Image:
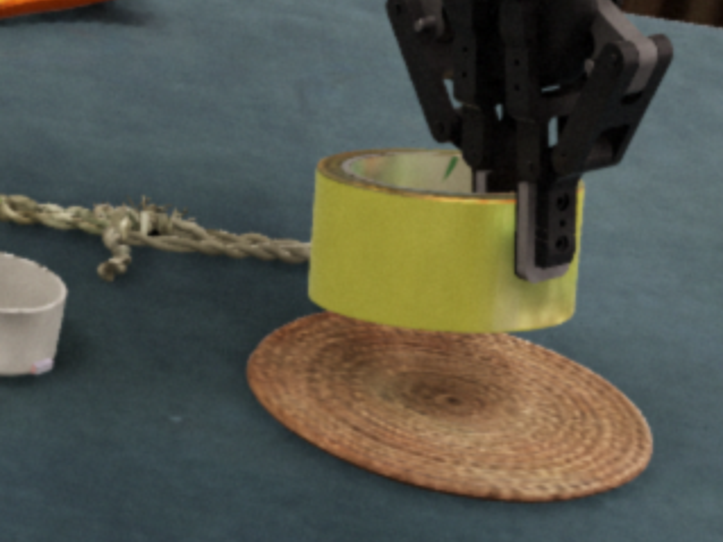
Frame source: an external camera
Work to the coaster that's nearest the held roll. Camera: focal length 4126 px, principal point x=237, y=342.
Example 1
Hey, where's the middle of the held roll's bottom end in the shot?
x=440, y=303
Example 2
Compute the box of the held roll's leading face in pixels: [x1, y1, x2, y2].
[307, 274, 573, 333]
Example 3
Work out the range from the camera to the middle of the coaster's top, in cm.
155.7 cm
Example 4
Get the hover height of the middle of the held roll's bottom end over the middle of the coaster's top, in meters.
0.0296
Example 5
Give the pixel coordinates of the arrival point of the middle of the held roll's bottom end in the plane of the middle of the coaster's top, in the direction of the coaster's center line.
x=424, y=373
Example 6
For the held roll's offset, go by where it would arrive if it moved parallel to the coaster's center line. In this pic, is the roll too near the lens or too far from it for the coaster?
Too far
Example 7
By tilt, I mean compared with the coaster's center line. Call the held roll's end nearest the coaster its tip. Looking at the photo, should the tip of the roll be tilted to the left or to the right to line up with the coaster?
To the left.
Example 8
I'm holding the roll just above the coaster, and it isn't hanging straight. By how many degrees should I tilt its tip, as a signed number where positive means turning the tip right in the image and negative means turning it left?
-9°
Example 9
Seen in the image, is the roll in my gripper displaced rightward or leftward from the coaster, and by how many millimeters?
Leftward, 11.4 mm
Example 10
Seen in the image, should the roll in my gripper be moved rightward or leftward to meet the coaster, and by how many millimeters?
Rightward, 11.4 mm
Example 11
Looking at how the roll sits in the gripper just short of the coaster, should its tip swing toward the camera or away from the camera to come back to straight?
Its tip should swing 10° away from the camera.
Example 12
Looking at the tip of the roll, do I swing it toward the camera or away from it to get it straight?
Away
